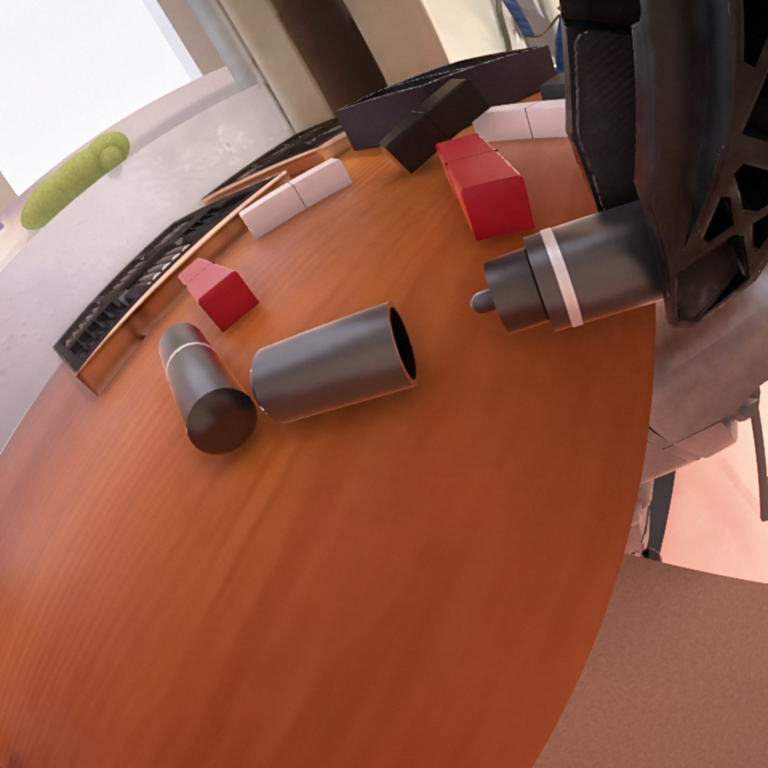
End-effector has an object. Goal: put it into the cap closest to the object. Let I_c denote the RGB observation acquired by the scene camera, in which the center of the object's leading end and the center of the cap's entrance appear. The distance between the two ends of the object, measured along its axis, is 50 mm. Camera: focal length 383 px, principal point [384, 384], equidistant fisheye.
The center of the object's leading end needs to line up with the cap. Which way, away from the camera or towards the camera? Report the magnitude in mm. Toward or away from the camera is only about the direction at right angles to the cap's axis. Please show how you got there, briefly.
Leading end at [471, 307], cap at [403, 343]
Gap along the axis ≈ 17.8 mm
Pushed straight in, it lands at [397, 330]
Its miss has a component of 1.6 px towards the camera
Scale that way ≈ 0.84 px/mm
Offset = 1.6 / 0.84 = 1.9 mm
Answer: away, 1.9 mm
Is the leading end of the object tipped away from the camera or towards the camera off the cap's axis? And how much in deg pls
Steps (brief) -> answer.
If it were straight, the object would be seen about 90° from end-on
It's seen about 76° from end-on
Its back end leans 90 - 76 = 14° towards the camera, so its leading end points away from the camera
Answer: away, 14 degrees
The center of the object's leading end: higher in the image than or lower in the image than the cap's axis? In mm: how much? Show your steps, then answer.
Leading end at [471, 307], cap at [403, 343]
Gap along the axis ≈ 17.8 mm
Pushed straight in, it lands at [397, 330]
Its miss has a component of 14.1 px up in the image
Scale that way ≈ 4.28 px/mm
Offset = 14.1 / 4.28 = 3.3 mm
Answer: higher, 3.3 mm
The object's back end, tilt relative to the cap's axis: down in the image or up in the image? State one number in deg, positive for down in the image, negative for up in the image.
-1
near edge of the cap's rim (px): [395, 346]
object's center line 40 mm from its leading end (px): [641, 252]
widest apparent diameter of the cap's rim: 76 px
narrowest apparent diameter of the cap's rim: 15 px
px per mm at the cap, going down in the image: 4.2
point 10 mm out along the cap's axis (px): [443, 330]
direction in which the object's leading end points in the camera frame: [-0.83, 0.24, 0.50]
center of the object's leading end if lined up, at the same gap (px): [475, 320]
